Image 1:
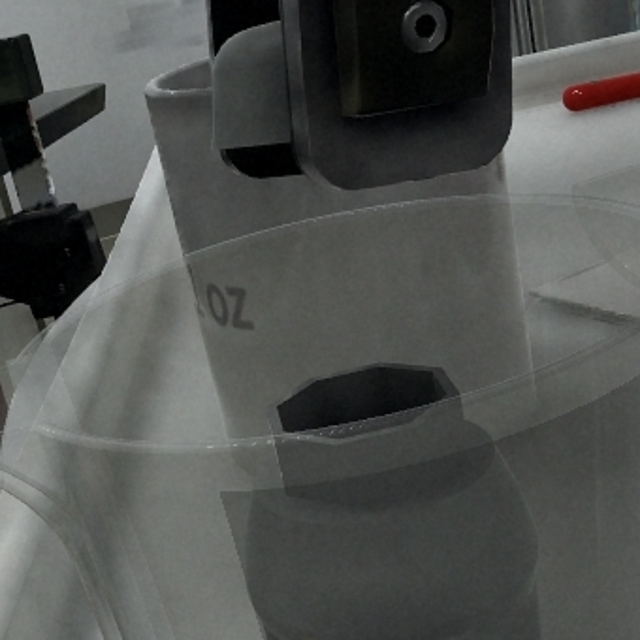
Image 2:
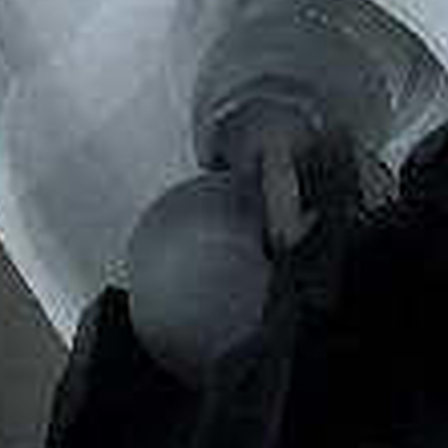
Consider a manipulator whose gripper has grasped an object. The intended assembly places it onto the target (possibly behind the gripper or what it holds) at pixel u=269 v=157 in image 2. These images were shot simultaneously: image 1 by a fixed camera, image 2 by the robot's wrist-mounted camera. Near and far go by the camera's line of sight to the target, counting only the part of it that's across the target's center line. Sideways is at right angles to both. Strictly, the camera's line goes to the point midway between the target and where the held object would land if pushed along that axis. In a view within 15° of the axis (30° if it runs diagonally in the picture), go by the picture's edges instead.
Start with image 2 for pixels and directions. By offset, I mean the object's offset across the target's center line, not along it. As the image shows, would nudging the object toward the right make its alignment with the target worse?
Yes
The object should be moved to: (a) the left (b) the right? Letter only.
a
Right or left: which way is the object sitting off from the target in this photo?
right
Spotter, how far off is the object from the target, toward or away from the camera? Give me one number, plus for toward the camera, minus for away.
-3.8 mm
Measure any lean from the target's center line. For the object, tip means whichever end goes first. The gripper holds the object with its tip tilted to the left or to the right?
The tip is tilted to the left.
